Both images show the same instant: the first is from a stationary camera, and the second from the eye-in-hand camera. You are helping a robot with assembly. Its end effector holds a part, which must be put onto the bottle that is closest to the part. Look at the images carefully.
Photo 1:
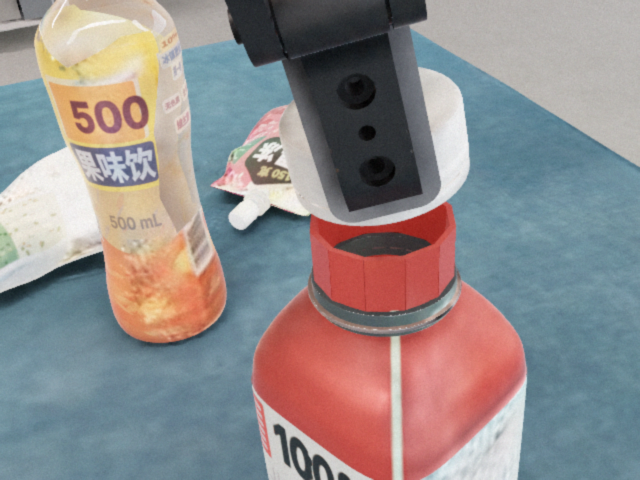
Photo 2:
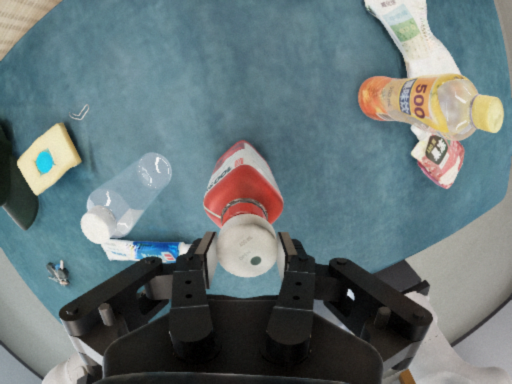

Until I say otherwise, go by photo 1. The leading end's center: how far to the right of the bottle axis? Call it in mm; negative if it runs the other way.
0.1

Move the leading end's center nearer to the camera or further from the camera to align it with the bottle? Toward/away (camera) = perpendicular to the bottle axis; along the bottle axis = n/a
Nearer

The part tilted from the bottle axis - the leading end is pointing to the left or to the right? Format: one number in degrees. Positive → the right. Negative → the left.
7

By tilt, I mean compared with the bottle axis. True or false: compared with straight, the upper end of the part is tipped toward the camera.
True

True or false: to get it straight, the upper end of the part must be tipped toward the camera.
False
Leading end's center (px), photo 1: (380, 173)
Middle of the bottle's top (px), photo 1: (381, 218)
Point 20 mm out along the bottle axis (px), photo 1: (379, 142)
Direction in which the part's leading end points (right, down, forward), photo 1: [0.20, 0.78, 0.60]
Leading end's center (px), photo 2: (247, 240)
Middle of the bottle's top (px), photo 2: (244, 231)
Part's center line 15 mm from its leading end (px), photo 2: (247, 250)
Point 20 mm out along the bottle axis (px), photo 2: (245, 247)
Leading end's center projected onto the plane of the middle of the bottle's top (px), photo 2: (246, 231)
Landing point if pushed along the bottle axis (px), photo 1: (381, 214)

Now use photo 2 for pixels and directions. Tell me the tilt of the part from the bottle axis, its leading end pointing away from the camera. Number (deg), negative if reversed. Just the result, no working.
8

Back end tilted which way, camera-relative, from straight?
Toward the camera.
